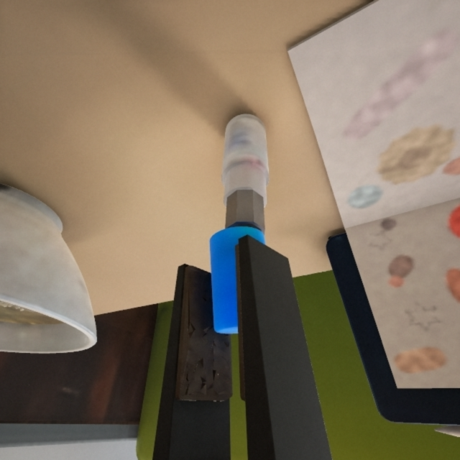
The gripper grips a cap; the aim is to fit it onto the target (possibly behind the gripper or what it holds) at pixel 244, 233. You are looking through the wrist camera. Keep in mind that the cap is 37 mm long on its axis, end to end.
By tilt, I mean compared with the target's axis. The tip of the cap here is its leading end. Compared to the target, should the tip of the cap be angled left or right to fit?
Right.
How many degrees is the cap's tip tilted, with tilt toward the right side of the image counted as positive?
-7°
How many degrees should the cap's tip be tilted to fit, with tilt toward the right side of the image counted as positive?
7°
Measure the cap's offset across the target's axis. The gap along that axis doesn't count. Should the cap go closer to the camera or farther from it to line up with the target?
Farther
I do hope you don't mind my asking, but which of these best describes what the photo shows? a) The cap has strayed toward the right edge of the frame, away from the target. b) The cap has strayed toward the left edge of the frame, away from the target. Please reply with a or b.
b
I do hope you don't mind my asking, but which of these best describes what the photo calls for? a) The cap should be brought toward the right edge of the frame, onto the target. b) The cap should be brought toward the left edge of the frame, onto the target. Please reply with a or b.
a
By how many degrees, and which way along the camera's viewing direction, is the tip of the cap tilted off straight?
9° toward the camera
